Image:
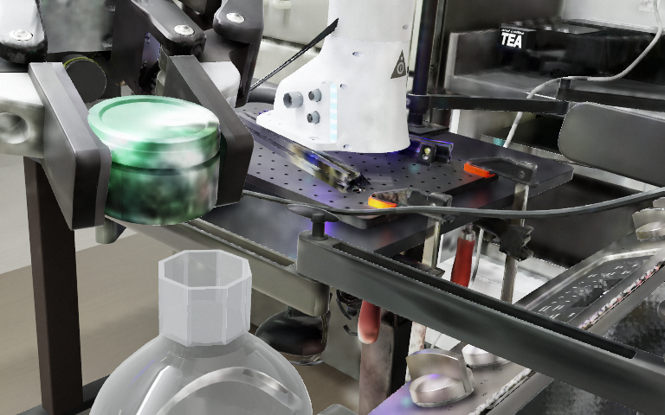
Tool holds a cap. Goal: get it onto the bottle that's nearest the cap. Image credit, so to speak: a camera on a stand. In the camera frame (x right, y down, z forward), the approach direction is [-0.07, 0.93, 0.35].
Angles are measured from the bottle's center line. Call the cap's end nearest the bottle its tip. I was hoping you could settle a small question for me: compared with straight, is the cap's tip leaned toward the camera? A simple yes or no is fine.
No
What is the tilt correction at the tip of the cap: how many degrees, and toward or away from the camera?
6.9° toward the camera
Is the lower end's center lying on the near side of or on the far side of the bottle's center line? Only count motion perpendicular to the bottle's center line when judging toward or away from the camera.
Near side
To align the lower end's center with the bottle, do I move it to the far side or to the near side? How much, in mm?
6 mm to the far side
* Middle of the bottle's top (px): (204, 268)
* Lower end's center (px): (152, 194)
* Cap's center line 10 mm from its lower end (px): (154, 156)
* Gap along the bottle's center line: 23 mm
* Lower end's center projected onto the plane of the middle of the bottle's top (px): (153, 279)
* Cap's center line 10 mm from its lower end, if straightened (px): (152, 154)
